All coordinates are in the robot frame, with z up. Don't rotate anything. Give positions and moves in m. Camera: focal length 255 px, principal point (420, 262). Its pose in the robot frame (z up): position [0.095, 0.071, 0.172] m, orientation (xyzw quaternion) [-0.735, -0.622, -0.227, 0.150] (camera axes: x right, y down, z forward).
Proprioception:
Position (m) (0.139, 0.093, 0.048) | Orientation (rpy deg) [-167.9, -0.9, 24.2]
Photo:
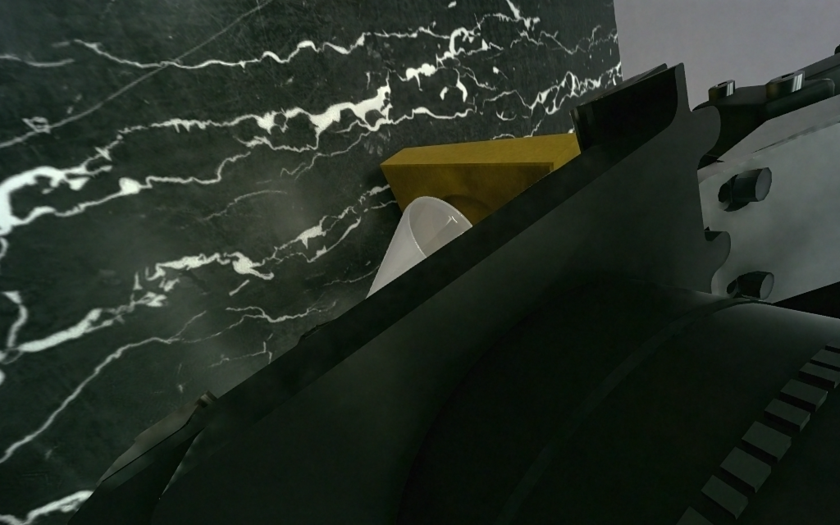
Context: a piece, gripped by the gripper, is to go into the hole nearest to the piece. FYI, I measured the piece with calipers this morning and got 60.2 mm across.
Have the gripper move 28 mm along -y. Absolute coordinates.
(0.139, 0.065, 0.048)
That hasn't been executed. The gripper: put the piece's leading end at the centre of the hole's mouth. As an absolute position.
(0.141, 0.100, 0.066)
